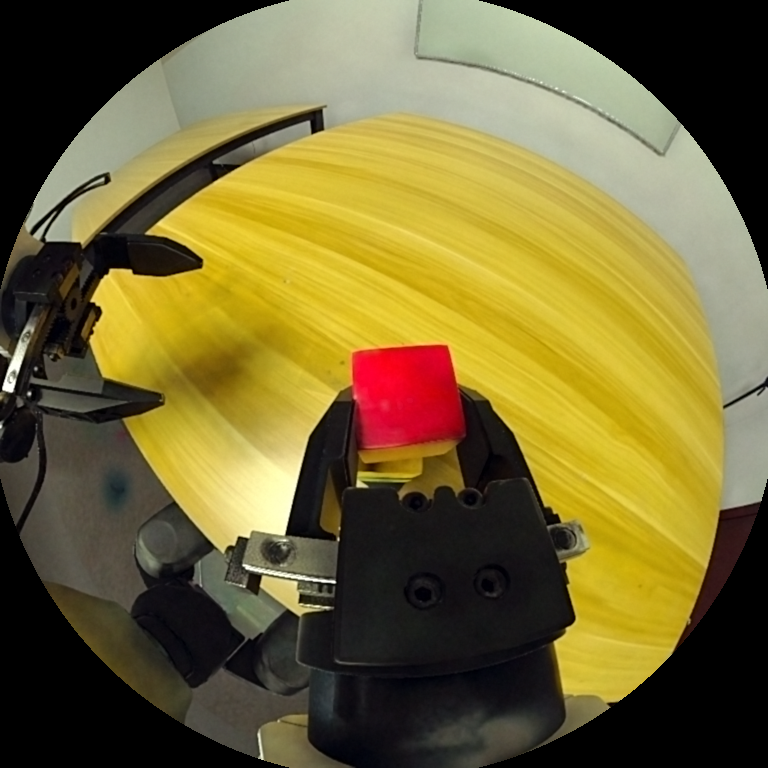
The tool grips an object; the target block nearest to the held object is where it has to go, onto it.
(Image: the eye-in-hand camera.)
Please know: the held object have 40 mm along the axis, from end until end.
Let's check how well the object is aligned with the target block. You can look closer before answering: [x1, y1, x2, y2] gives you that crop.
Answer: [300, 360, 490, 550]
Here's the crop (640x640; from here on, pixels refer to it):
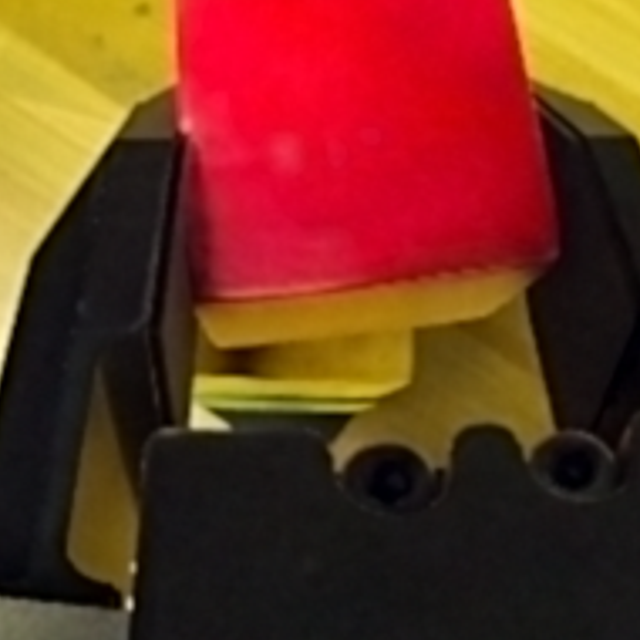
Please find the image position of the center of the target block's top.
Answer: [285, 253]
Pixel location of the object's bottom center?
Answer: [337, 204]
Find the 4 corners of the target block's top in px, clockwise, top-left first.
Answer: [161, 126], [412, 133], [417, 383], [147, 378]
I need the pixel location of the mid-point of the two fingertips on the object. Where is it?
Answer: [348, 116]
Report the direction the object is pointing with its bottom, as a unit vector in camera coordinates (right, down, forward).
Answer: [-0.02, 0.38, 0.92]
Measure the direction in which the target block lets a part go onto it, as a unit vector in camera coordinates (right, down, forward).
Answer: [-0.04, 0.39, 0.92]
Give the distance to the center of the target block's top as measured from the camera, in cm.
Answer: 13.6 cm
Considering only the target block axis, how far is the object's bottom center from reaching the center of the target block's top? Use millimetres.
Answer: Unclear from nearly end-on: roughly 0 to 9 mm. A look from the side would settle it.
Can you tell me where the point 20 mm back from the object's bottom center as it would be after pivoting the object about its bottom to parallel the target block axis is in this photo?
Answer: [352, 163]
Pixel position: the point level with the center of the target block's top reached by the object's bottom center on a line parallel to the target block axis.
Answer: [336, 207]
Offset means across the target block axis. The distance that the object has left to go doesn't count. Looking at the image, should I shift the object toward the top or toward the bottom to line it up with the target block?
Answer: Shift it toward the bottom of the image.
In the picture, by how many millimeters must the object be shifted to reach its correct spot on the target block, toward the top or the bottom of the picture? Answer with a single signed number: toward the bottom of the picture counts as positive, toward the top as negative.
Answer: +7.1 mm
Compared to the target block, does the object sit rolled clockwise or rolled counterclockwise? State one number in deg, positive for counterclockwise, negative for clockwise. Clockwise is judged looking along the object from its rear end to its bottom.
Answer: 6.5
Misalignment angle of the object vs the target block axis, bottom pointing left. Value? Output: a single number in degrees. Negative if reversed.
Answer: -1.0
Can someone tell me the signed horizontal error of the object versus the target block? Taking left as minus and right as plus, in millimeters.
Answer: +7.7 mm
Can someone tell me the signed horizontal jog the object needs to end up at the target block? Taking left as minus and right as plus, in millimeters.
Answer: -7.7 mm
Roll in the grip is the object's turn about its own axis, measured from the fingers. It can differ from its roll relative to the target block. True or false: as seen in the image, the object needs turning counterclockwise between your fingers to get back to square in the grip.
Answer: False
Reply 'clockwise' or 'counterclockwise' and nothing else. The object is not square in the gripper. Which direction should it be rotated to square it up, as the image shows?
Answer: clockwise
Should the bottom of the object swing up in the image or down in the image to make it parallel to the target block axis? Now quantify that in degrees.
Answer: 0.3° down
